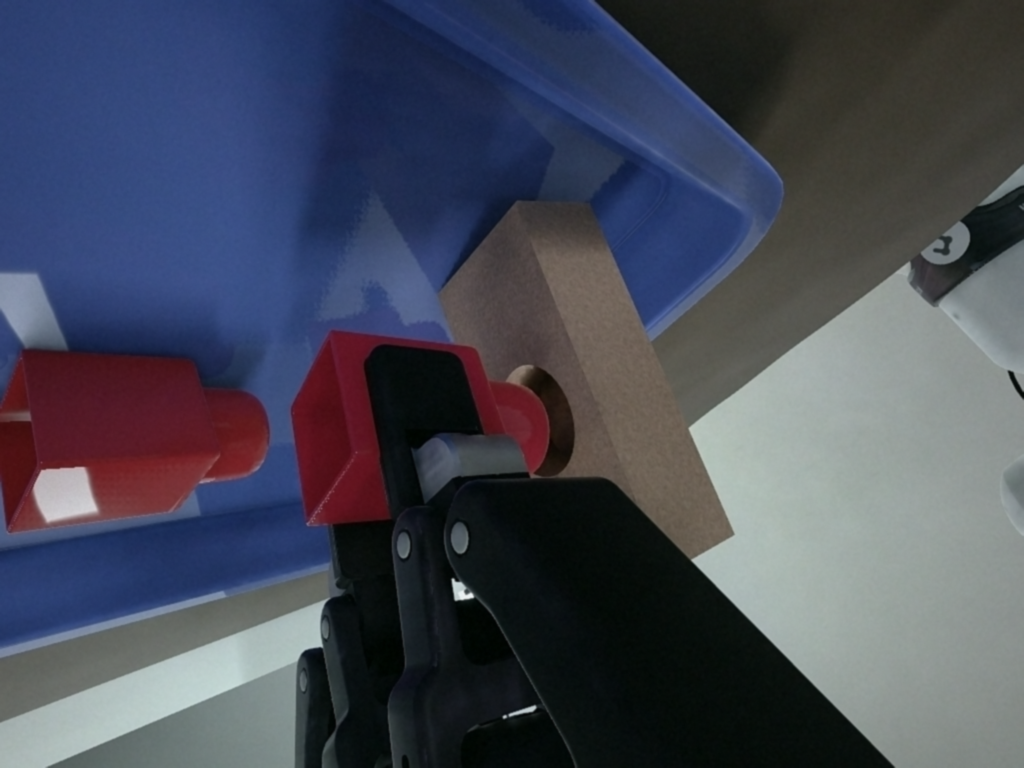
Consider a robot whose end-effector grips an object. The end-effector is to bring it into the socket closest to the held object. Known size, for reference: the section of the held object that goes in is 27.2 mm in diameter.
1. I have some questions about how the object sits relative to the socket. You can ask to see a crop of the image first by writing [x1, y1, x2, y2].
[240, 200, 710, 670]
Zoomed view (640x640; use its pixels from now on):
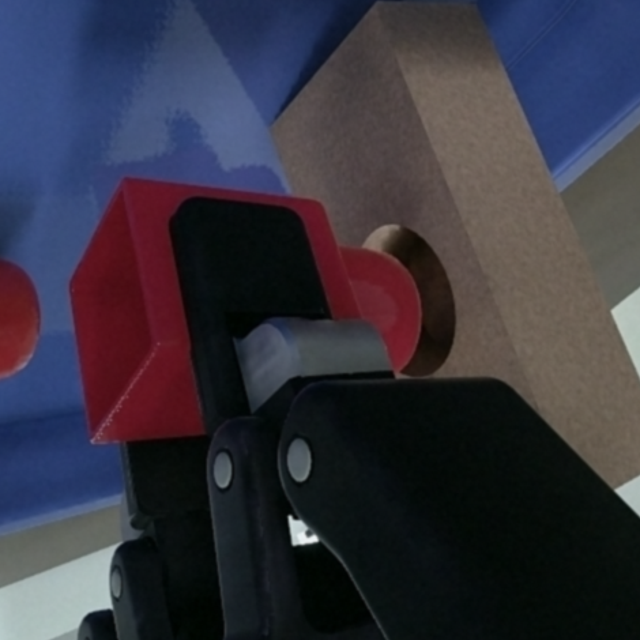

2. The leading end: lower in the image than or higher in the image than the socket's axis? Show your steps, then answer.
Leading end at (388, 316), socket at (401, 301)
Gap along the axis ≈ 4.1 mm
Pushed straight in, it lands at (404, 312)
Its miss has a component of 11.4 px toward the bottom of the picture
Scale that way ≈ 4.91 px/mm
Offset = 11.4 / 4.91 = 2.3 mm
Answer: lower

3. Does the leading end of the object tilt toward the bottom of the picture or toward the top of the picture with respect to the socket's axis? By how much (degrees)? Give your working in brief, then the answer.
Leading end at (388, 316)
50 mm back along its center line: (148, 312)
If it were straight, that would be at (152, 382)
The difference has a component of 67.9 px toward the top of the picture
At about 6.12 px/mm, that's 67.9 / 6.12 = 11.1 mm
Its rear end leans asin(11.1 / 50) = 13° that way, so its leading end points toward the bottom of the picture
Answer: down, 13°
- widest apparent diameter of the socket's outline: 155 px
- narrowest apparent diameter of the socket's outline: 95 px
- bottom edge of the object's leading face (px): (394, 375)
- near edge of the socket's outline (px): (451, 287)
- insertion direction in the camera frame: [0.79, -0.16, 0.60]
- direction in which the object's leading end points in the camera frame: [0.80, 0.06, 0.60]
